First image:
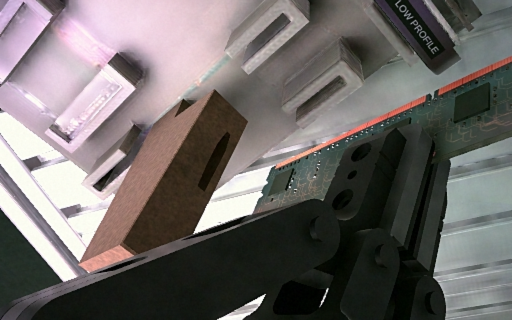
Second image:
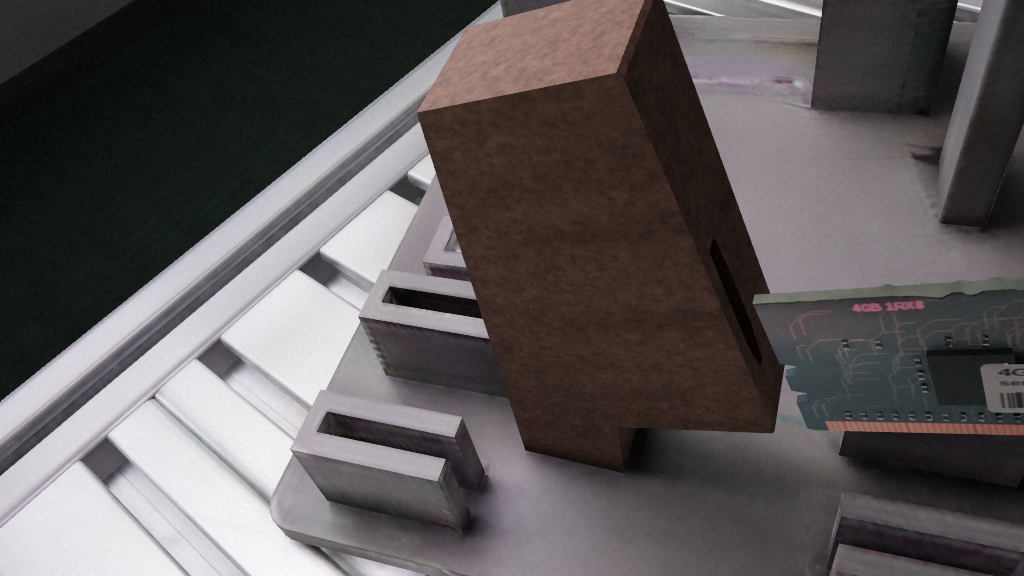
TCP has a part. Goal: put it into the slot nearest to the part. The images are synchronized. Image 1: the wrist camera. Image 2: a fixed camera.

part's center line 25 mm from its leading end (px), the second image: (984, 364)
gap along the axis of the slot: 11.8 mm
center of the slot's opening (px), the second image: (738, 306)
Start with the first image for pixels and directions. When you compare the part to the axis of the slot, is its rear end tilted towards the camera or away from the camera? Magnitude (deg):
towards, 1°
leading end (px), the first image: (260, 196)
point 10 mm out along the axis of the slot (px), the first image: (231, 150)
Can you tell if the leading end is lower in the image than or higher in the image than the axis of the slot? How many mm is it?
lower, 21.1 mm
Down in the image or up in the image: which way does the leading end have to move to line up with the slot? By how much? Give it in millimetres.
up, 21.1 mm
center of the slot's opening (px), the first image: (215, 159)
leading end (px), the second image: (783, 367)
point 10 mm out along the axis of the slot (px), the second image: (799, 304)
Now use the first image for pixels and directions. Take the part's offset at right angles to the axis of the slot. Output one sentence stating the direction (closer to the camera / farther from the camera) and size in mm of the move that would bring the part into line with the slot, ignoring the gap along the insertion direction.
Move it 1.6 mm closer to the camera.
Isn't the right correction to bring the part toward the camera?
Yes
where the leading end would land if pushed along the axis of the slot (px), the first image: (241, 204)
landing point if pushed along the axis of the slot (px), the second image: (702, 367)
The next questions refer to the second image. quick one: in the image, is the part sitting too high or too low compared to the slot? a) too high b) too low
b
